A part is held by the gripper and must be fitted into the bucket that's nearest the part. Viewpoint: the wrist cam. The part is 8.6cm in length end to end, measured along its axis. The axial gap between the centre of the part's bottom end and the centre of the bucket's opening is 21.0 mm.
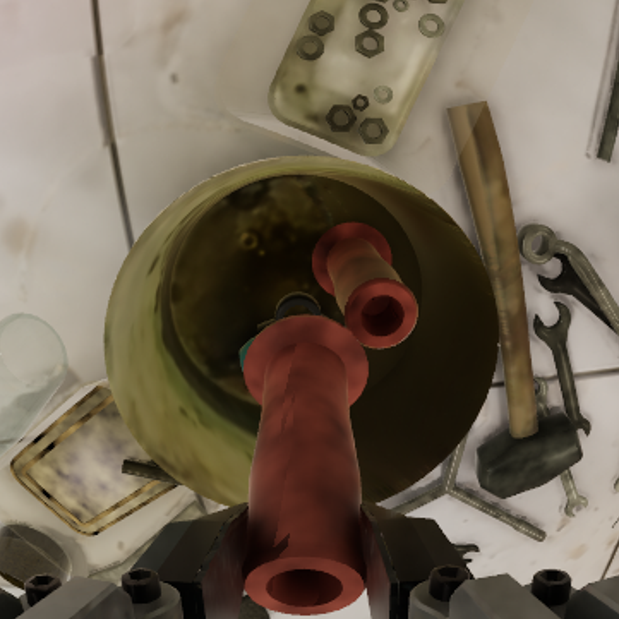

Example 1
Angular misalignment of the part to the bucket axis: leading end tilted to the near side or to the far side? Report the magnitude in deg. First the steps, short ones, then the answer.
Leading end at (305, 368)
50 mm back along its center line: (304, 472)
If it were straight, that would be at (315, 454)
The difference has a component of 16.9 px to the far side
At about 2.97 px/mm, that's 16.9 / 2.97 = 5.7 mm
Its rear end leans asin(5.7 / 50) = 7° that way, so its leading end points to the near side
Answer: Near side, 7 degrees
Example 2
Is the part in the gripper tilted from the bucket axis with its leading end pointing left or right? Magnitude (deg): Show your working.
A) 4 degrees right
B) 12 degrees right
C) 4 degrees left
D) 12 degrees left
Leading end at (305, 368)
50 mm back along its center line: (304, 472)
If it were straight, that would be at (315, 454)
The difference has a component of 12.5 px left
At about 3.79 px/mm, that's 12.5 / 3.79 = 3.3 mm
Its rear end leans asin(3.3 / 50) = 4° that way, so its leading end points right
Answer: A
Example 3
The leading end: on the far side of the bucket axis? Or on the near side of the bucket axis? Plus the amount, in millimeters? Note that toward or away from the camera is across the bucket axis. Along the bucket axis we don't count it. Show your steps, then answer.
Leading end at (305, 368), bucket at (304, 368)
Gap along the axis ≈ 21.0 mm
Pushed straight in, it lands at (303, 343)
Its miss has a component of 24.9 px to the near side
Scale that way ≈ 2.3 px/mm
Offset = 24.9 / 2.3 = 10.8 mm
Answer: Near side, 10.8 mm
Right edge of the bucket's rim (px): (495, 349)
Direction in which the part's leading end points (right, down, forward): [-0.02, -0.60, 0.80]
